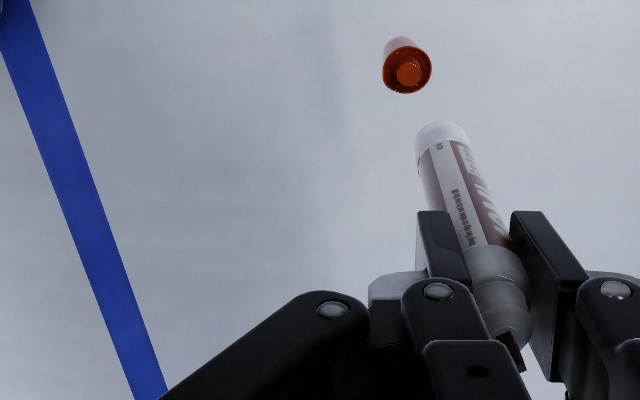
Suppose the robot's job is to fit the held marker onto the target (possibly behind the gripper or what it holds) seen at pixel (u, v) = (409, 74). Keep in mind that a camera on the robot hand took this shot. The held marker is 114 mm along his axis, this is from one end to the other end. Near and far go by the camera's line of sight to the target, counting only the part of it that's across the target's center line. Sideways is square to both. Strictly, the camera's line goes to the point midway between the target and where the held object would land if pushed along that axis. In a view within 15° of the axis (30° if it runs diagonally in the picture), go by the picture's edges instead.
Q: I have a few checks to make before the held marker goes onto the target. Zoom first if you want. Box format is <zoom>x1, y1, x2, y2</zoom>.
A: <zoom>350, 50, 510, 210</zoom>
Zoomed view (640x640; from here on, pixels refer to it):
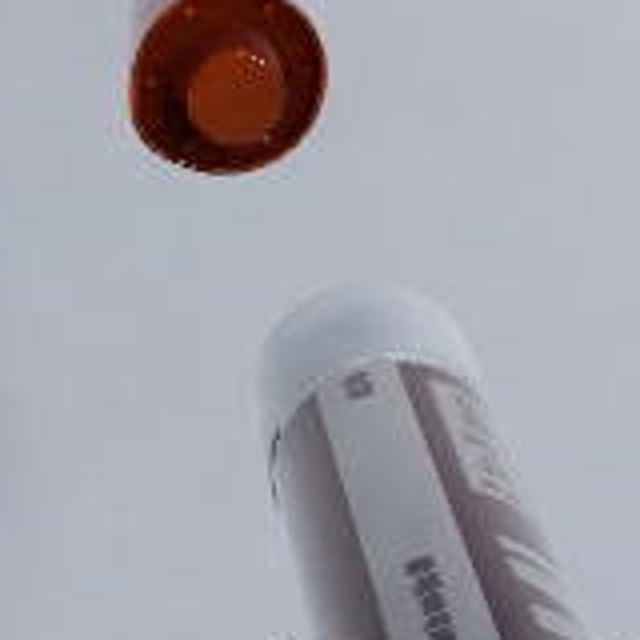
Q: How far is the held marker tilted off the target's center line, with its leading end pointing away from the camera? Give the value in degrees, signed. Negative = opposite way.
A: 1
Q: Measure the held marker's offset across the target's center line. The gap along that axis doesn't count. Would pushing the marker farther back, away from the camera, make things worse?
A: Yes
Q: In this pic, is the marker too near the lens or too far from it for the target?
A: Too far
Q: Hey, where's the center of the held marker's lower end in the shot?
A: (361, 386)
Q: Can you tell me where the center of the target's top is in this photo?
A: (236, 98)
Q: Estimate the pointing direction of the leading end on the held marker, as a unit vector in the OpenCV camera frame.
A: [0.02, -0.43, 0.90]
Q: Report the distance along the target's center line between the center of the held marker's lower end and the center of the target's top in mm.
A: 42.5 mm
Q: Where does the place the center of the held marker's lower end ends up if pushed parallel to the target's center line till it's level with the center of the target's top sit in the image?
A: (290, 215)
